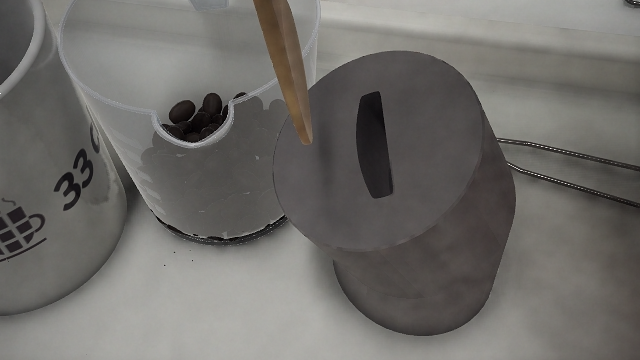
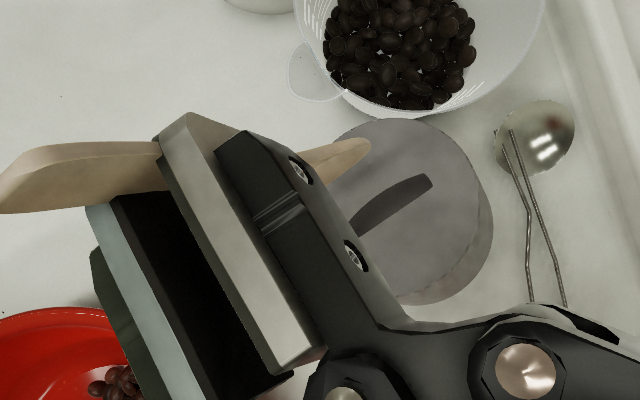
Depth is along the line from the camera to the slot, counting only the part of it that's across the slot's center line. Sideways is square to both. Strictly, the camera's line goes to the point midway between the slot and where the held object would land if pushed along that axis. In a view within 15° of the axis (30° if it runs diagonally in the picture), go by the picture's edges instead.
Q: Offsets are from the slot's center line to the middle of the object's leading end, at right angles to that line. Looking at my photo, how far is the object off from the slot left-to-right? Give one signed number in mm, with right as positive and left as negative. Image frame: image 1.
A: -8.5 mm

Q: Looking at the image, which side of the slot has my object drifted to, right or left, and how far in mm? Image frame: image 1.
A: Left, 8.5 mm

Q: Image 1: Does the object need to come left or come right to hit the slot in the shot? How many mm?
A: Right, 8.5 mm

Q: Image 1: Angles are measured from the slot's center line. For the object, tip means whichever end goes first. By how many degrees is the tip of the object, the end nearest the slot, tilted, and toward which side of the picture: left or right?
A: 11° to the left

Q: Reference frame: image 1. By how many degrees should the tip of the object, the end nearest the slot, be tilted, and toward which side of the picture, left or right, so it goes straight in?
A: 11° to the right

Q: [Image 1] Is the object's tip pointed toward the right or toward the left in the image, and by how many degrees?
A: Toward the left, 11°

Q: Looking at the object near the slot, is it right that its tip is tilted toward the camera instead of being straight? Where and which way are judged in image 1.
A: No
